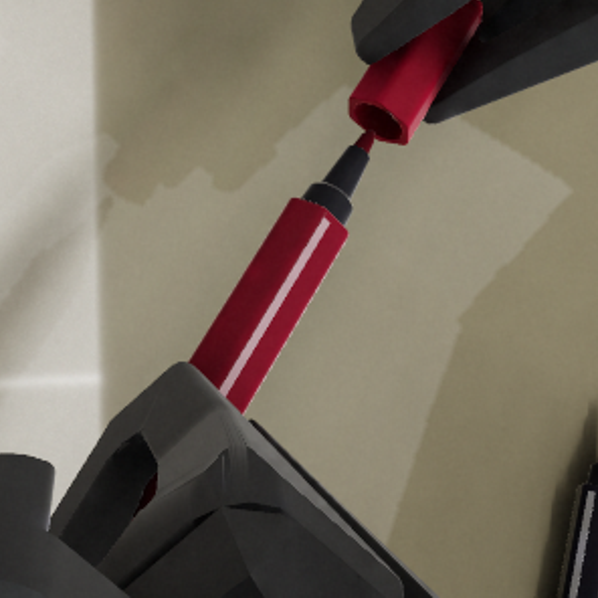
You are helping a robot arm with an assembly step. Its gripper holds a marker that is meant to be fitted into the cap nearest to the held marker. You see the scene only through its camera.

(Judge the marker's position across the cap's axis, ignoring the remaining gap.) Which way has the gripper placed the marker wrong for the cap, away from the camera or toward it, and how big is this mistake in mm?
Toward the camera, 1.7 mm.

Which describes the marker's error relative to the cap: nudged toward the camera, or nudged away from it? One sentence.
It's nudged toward the camera.
